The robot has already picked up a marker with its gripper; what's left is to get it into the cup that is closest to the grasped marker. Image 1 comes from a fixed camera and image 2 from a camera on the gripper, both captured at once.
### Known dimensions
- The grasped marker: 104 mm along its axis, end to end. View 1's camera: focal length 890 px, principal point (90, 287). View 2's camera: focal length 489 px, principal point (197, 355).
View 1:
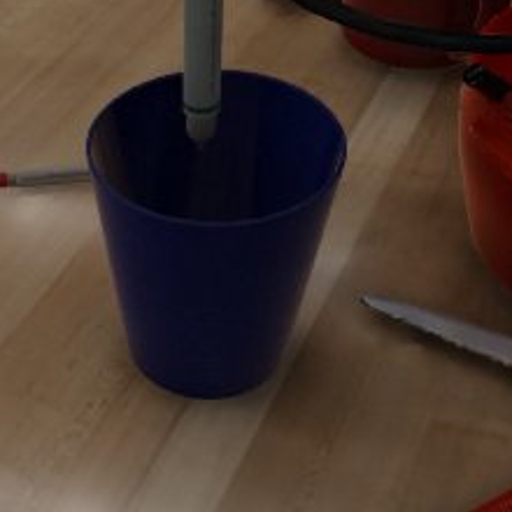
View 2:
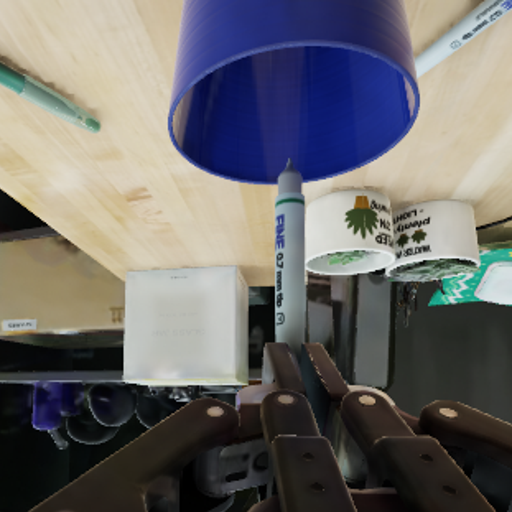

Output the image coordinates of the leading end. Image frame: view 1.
(200, 150)
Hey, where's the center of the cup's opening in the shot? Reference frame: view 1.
(214, 139)
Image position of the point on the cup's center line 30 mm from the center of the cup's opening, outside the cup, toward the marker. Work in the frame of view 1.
(217, 54)
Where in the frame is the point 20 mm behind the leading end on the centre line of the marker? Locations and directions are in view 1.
(201, 94)
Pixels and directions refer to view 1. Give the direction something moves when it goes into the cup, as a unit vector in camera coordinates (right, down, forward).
[0.07, 0.70, 0.71]
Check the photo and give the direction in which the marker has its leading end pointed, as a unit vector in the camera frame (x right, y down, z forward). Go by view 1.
[0.07, 0.70, 0.71]
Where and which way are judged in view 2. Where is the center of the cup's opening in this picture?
(288, 131)
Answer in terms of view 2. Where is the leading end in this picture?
(289, 158)
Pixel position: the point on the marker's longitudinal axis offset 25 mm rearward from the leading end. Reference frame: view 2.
(290, 225)
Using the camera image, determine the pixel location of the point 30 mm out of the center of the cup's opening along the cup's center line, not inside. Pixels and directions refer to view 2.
(288, 216)
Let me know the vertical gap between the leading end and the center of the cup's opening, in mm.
3.6 mm
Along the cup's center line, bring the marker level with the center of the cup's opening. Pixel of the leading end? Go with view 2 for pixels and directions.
(289, 148)
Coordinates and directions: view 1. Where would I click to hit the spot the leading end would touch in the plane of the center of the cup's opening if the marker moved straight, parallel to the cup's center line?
(200, 160)
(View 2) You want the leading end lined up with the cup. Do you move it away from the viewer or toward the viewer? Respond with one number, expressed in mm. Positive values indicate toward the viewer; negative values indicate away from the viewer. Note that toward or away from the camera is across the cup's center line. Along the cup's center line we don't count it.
11.6
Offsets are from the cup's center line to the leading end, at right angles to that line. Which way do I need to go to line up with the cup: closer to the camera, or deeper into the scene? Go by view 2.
Closer to the camera.
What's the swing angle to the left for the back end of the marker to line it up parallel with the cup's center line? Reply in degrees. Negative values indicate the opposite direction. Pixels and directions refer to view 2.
0
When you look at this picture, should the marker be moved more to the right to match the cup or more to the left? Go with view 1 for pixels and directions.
right
